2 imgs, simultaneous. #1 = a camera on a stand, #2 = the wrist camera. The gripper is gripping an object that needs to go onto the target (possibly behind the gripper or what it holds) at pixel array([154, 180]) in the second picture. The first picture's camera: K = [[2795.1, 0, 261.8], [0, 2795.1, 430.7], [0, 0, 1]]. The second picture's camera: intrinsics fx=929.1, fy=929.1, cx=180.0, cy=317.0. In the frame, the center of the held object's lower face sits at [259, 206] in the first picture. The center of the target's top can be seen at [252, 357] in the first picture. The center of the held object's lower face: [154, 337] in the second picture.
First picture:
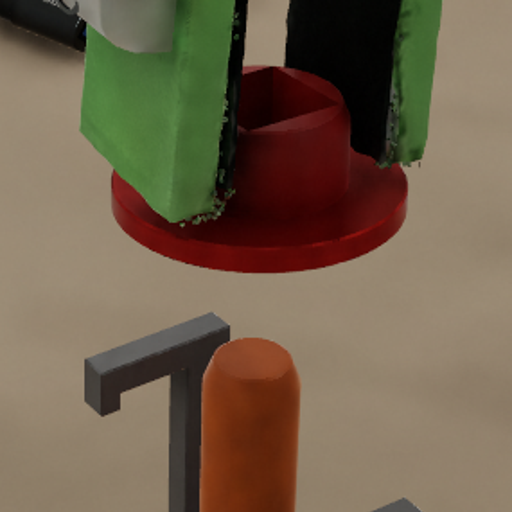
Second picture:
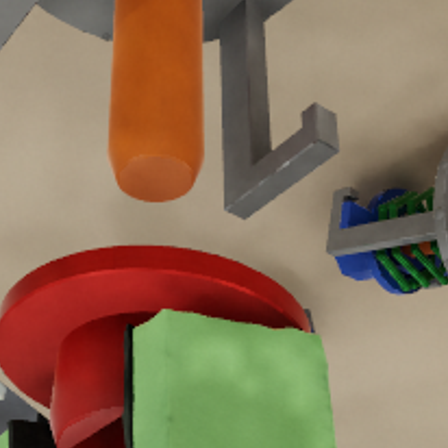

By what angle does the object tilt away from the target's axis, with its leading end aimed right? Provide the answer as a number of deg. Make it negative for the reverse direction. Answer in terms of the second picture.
2
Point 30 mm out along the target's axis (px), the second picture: [151, 371]

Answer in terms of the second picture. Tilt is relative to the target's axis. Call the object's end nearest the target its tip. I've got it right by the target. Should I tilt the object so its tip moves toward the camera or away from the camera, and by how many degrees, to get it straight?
Tip toward the camera, 4°

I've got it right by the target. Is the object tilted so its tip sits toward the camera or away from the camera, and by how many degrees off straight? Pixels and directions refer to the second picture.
Tip away from the camera, 4°
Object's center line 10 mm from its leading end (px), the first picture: [260, 138]
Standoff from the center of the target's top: 25.1 mm
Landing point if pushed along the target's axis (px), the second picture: [157, 181]
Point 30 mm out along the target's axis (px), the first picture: [258, 173]
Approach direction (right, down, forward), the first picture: [-0.03, 0.81, 0.59]
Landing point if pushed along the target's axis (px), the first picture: [253, 359]
